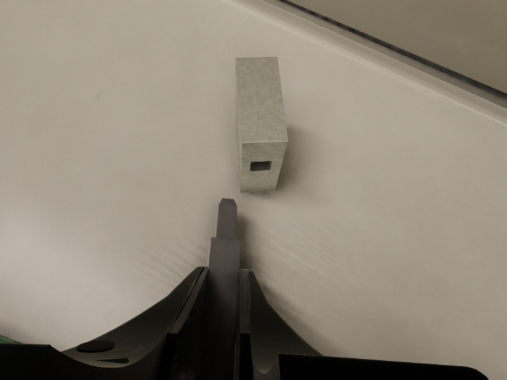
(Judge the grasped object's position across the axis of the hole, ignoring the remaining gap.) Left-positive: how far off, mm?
15.5 mm

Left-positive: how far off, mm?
15.5 mm

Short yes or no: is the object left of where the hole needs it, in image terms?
Yes

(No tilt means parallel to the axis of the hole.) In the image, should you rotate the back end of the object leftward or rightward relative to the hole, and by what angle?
Rightward, 6°

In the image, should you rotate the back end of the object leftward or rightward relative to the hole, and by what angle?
Rightward, 6°

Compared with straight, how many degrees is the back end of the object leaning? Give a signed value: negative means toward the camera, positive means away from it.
-6°

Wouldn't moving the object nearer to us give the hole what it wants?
Yes

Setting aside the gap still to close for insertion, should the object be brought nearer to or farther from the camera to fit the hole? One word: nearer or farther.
nearer

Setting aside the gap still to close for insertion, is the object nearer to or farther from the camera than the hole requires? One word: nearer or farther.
farther
